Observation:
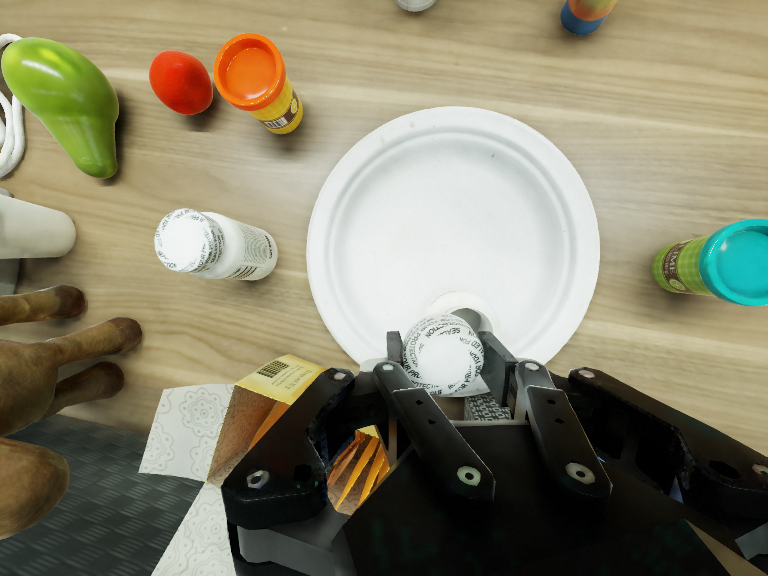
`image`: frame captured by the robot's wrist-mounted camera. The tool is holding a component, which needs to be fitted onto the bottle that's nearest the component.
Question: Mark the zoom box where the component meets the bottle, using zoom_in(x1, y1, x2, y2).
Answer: zoom_in(330, 260, 500, 430)
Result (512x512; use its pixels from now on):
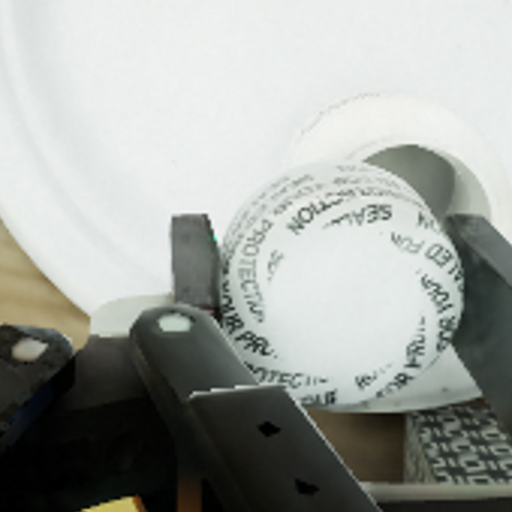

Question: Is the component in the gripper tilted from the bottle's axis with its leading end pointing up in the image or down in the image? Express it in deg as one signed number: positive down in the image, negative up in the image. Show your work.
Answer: Leading end at (328, 255)
10 mm back along its center line: (338, 284)
If it were straight, that would be at (332, 267)
The difference has a component of 18.3 px down in the image
At about 5.94 px/mm, that's 18.3 / 5.94 = 3.1 mm
Its tail end leans asin(3.1 / 10) = 18° that way, so its leading end points up in the image
=> -18

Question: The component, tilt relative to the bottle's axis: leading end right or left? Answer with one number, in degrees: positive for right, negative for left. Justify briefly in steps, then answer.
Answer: Leading end at (328, 255)
10 mm back along its center line: (338, 284)
If it were straight, that would be at (332, 267)
The difference has a component of 7.0 px right
At about 6.04 px/mm, that's 7.0 / 6.04 = 1.2 mm
Its tail end leans asin(1.2 / 10) = 7° that way, so its leading end points left
=> -7

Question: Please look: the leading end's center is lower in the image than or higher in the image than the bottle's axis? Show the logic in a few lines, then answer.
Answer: Leading end at (328, 255), bottle at (411, 222)
Gap along the axis ≈ 6.6 mm
Pushed straight on, it lands at (326, 249)
Its miss has a component of 28.4 px down in the image
Scale that way ≈ 5.42 px/mm
Offset = 28.4 / 5.42 = 5.2 mm
=> lower

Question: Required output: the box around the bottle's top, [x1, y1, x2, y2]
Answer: [324, 136, 500, 307]

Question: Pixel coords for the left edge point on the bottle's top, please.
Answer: (323, 220)

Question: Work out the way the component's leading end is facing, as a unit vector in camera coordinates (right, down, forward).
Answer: [0.00, -0.32, 0.95]

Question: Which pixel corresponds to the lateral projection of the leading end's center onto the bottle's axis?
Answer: (417, 228)
